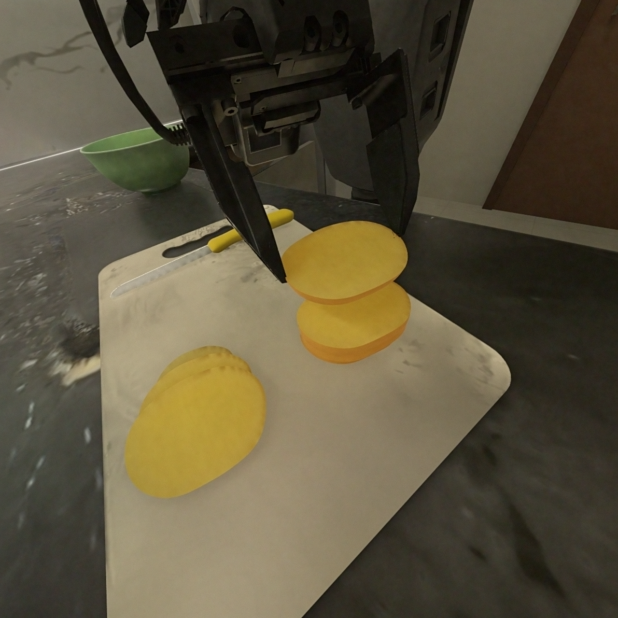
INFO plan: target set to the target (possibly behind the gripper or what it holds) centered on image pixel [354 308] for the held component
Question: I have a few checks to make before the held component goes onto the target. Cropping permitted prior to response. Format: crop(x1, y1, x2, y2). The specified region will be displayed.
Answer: crop(260, 200, 500, 440)
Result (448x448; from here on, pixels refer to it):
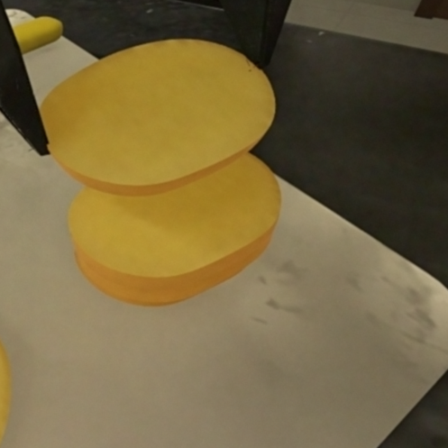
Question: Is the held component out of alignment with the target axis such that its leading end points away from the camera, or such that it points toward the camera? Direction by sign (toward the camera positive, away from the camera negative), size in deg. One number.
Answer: -8
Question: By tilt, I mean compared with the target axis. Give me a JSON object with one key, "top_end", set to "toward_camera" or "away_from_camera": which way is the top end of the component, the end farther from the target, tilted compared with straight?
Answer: {"top_end": "toward_camera"}
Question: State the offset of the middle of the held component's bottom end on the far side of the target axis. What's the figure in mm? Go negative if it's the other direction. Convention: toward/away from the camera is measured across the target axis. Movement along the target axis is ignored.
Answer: 11
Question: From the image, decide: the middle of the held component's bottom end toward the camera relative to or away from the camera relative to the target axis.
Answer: away
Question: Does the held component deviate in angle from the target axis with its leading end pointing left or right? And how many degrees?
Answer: left, 6 degrees
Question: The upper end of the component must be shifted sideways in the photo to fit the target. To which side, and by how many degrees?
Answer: Left, 6°
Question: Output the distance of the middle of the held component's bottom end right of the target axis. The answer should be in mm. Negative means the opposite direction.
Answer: -7
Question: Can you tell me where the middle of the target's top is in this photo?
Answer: (176, 202)
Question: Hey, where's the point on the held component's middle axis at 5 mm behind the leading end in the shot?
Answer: (158, 105)
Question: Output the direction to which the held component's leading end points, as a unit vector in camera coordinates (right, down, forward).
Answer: [0.02, 0.54, 0.84]
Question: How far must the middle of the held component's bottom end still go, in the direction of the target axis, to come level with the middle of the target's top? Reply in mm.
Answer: 26 mm
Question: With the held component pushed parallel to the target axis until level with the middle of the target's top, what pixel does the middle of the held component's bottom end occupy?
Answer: (155, 178)
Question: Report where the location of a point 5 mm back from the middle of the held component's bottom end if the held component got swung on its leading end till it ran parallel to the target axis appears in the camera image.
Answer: (156, 104)
